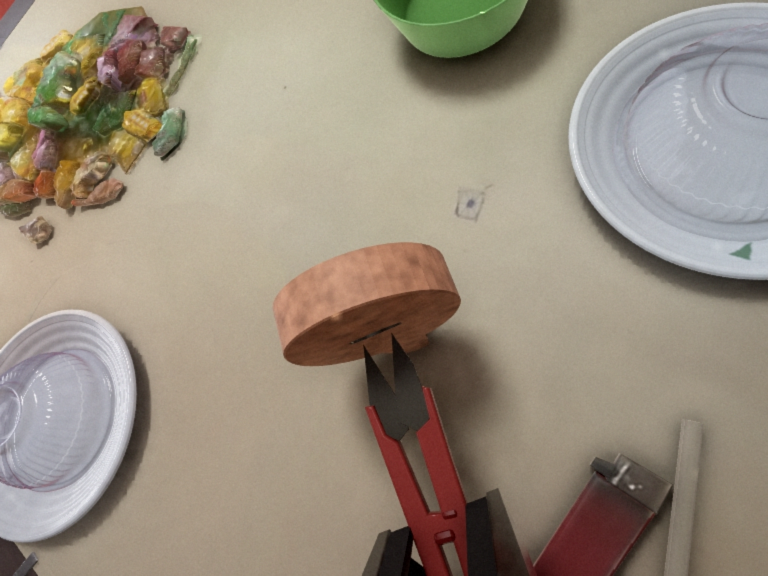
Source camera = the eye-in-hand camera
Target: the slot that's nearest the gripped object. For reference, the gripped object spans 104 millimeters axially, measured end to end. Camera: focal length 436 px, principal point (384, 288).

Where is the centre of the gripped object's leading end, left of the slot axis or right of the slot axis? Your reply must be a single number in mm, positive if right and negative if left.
0.2
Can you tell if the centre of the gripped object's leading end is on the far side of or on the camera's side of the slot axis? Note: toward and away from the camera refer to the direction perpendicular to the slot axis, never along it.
far side
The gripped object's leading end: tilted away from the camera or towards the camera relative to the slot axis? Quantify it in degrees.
towards, 1°
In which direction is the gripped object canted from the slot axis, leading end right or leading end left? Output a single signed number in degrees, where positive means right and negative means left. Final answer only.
-1
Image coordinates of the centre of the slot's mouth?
(375, 333)
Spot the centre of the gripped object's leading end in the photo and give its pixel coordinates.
(377, 338)
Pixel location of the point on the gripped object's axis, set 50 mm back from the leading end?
(423, 474)
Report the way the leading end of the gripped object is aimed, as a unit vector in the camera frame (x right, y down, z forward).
[-0.32, -0.88, 0.34]
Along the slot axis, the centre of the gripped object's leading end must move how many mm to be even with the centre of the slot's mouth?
1.5 mm
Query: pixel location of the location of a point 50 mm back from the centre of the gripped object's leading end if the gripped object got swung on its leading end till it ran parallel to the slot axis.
(421, 475)
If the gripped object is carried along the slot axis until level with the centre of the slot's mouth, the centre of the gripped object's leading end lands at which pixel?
(376, 335)
